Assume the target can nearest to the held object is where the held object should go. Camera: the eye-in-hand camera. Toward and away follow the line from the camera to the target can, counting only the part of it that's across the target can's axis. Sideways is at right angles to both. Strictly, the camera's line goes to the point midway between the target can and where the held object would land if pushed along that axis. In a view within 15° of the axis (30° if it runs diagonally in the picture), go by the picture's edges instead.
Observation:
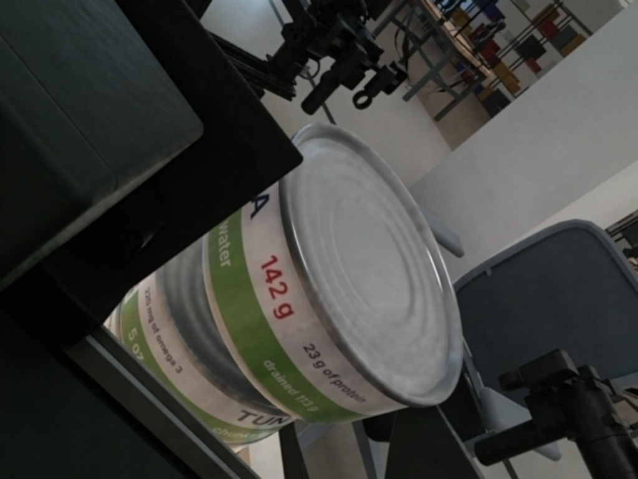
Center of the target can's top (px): (268, 297)
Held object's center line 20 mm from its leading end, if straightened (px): (340, 260)
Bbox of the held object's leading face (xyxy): [199, 184, 372, 423]
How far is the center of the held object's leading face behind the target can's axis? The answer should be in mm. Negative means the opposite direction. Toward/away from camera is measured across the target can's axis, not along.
-9.7
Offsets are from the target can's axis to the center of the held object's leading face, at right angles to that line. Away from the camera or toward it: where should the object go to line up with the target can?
Away from it
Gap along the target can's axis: 19.1 mm
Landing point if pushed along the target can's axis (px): (265, 321)
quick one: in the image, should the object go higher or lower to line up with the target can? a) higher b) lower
a
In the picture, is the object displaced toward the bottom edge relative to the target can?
Yes
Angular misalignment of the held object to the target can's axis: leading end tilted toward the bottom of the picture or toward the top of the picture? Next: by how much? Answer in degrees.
11° up
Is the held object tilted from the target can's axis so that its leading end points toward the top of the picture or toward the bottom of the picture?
Up
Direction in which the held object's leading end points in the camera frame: [-0.76, 0.40, 0.51]
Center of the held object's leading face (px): (299, 293)
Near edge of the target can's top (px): (192, 357)
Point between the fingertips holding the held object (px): (327, 303)
